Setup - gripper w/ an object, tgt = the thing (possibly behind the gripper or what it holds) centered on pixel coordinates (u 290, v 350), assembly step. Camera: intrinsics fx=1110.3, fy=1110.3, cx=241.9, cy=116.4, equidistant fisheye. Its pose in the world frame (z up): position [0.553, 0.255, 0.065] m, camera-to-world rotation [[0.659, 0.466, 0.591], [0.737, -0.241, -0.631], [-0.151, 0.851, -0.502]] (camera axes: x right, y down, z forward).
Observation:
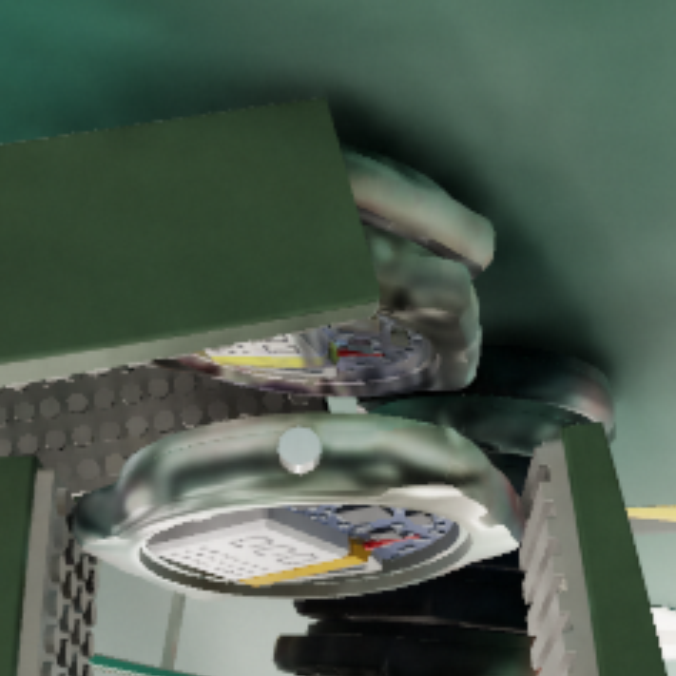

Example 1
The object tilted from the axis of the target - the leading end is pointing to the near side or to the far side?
Far side

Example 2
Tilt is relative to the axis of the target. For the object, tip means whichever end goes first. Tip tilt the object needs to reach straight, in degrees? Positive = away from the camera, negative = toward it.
-9°

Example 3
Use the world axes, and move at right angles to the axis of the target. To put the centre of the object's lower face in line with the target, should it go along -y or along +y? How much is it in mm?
-y, 5.8 mm

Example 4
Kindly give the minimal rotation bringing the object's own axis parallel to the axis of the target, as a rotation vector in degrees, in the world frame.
[13, 0, 0]

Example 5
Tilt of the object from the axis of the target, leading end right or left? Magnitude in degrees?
Left, 9 degrees

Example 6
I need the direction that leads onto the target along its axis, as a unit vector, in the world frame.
[0.00, 0.00, -1.00]

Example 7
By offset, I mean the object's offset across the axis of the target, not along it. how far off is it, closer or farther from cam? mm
closer, 4.5 mm

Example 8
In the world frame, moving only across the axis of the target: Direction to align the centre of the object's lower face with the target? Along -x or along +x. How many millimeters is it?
+x, 0.9 mm

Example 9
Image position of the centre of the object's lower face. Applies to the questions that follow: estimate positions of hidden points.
(302, 480)

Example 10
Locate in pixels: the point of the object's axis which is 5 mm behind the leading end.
(304, 520)

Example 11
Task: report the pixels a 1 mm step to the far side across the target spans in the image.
2.5

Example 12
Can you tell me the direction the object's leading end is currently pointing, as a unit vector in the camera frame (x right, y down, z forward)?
[-0.01, -0.78, 0.63]

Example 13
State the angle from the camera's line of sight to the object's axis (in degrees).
70 degrees

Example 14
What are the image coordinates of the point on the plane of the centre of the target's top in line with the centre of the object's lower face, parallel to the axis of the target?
(321, 342)

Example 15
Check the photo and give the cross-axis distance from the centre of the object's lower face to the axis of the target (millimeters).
5.9 mm
